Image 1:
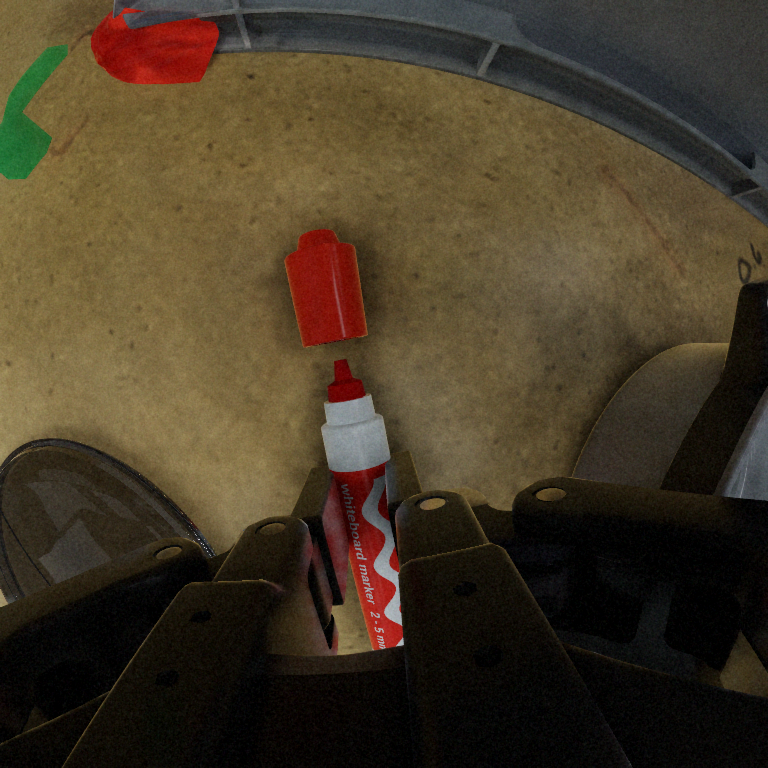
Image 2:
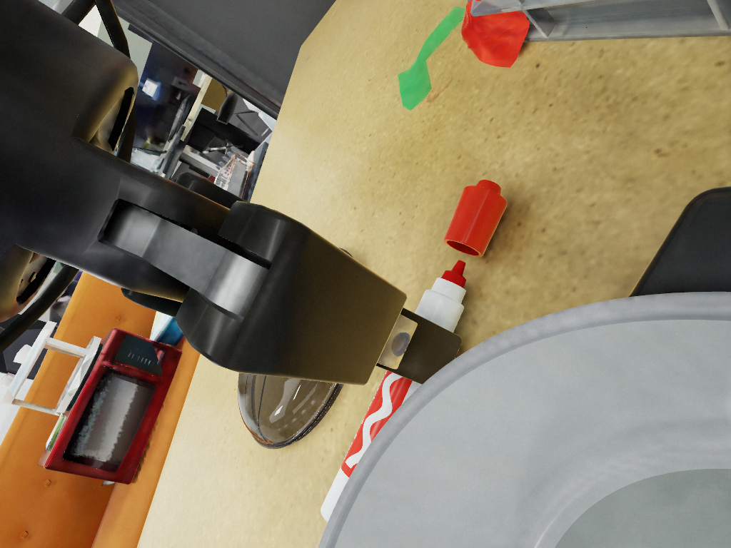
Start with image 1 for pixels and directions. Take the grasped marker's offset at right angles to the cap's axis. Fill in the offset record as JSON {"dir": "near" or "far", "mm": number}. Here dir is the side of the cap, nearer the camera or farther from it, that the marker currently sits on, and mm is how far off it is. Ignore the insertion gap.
{"dir": "far", "mm": 2}
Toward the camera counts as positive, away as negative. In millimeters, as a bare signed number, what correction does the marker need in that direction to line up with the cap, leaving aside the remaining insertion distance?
2
